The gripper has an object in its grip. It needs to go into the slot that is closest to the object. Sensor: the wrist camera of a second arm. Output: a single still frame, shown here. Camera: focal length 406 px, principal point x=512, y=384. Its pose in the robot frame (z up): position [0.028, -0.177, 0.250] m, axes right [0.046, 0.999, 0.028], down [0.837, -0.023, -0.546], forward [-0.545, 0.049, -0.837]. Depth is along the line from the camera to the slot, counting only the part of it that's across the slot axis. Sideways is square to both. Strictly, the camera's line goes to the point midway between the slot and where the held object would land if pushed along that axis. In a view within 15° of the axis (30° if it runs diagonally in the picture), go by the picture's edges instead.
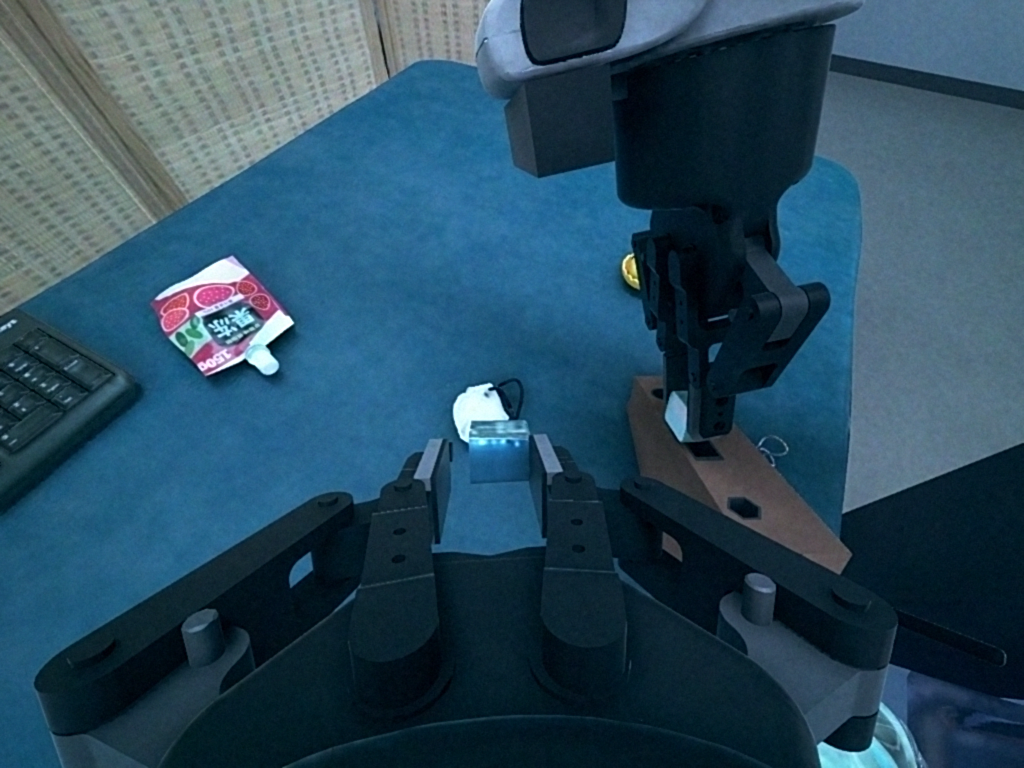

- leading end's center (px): x=680, y=429
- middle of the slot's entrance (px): x=695, y=439
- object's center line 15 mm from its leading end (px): x=685, y=409
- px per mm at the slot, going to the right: 1.8
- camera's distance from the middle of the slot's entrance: 26.9 cm
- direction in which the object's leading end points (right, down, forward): [0.00, 0.86, 0.52]
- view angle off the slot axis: 57°
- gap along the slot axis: 3.6 mm
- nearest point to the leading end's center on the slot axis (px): x=697, y=435
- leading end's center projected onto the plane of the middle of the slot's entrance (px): x=678, y=434

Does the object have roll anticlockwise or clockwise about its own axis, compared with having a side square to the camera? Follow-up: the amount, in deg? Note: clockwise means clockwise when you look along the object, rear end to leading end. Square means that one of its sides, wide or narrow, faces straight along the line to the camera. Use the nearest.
31° anticlockwise

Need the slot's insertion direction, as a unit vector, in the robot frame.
[0.46, 0.00, -0.89]

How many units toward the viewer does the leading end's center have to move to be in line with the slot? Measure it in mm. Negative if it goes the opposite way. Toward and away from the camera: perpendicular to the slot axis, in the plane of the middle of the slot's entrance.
0.9

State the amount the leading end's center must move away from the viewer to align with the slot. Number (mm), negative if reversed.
-0.9

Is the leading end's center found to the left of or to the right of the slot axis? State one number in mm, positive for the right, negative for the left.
-9.8

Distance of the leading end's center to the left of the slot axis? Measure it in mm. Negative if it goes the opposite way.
9.8

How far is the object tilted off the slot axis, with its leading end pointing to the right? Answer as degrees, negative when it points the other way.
0

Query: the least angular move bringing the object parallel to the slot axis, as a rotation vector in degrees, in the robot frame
[-1, -2, 0]

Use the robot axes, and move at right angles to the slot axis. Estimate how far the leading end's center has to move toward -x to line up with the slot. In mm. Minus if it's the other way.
-5.1

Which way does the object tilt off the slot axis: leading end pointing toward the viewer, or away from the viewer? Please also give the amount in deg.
2° away
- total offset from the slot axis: 9.8 mm
